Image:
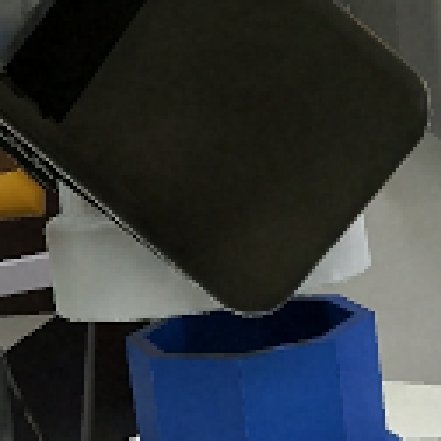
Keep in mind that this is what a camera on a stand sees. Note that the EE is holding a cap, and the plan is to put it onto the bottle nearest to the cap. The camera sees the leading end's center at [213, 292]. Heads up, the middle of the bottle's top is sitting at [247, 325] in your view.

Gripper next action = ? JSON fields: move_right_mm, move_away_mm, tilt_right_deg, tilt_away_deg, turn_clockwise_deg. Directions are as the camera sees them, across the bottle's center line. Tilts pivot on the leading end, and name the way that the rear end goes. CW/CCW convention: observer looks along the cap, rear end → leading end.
{"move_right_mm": 2.4, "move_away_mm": 0.4, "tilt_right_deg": 2, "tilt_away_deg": -6, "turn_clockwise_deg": 0}
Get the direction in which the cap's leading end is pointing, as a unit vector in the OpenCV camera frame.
[0.17, 0.97, 0.15]
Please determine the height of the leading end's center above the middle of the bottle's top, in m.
0.0031 m
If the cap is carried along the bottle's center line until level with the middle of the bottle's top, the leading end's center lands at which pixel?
[218, 330]
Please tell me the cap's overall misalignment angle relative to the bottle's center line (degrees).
6°
